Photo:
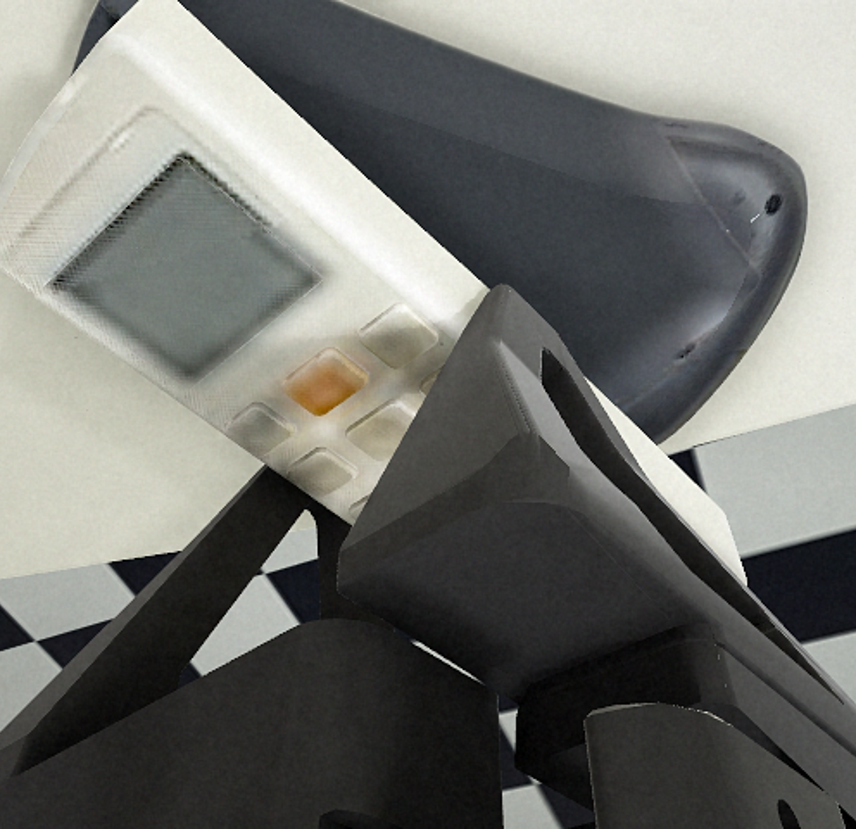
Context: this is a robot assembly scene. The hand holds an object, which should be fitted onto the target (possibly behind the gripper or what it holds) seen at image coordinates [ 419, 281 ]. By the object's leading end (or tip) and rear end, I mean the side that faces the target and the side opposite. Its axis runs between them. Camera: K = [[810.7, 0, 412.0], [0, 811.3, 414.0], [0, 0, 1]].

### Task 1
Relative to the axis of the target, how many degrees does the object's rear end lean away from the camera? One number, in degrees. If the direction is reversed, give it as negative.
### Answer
8
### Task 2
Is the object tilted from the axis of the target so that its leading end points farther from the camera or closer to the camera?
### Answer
Closer
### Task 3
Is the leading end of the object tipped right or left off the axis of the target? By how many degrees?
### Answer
0°
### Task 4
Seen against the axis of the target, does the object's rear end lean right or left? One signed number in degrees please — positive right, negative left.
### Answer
0
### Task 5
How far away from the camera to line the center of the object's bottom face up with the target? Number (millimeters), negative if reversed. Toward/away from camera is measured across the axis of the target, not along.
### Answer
-11.6
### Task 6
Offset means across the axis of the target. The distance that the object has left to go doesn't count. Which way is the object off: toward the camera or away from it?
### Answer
Away from the camera, 11.6 mm.
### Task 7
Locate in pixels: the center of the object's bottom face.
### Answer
(415, 374)
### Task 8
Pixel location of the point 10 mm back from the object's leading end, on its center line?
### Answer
(413, 410)
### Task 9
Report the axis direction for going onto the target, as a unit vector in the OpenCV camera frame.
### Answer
[0.03, -0.55, 0.83]
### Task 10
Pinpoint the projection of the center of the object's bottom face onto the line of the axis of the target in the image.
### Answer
(418, 316)
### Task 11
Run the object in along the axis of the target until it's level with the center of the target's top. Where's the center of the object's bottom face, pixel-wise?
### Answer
(417, 335)
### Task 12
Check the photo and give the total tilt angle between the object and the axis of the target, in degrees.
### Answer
8°
